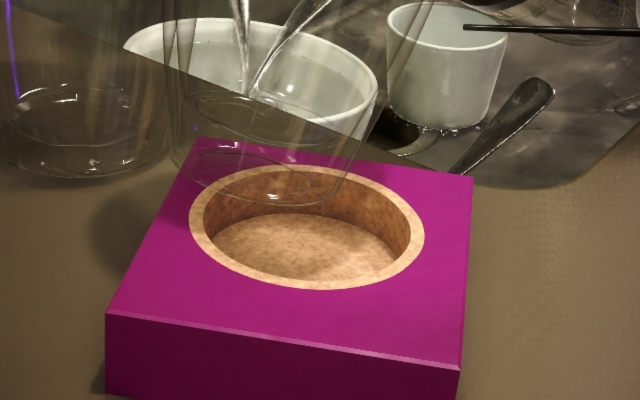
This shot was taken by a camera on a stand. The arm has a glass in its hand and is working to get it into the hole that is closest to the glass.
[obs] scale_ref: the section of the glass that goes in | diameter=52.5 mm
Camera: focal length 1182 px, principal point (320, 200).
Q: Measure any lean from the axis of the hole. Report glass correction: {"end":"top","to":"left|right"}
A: {"end":"top","to":"left"}

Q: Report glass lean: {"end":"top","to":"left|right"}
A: {"end":"top","to":"right"}

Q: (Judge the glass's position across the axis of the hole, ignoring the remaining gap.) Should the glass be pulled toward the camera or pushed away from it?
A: pulled

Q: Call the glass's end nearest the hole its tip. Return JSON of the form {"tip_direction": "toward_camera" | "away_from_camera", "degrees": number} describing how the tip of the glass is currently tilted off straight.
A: {"tip_direction": "toward_camera", "degrees": 10}

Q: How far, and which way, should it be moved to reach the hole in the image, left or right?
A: 15.9 mm right

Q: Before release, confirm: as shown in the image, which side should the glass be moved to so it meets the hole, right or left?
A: Right
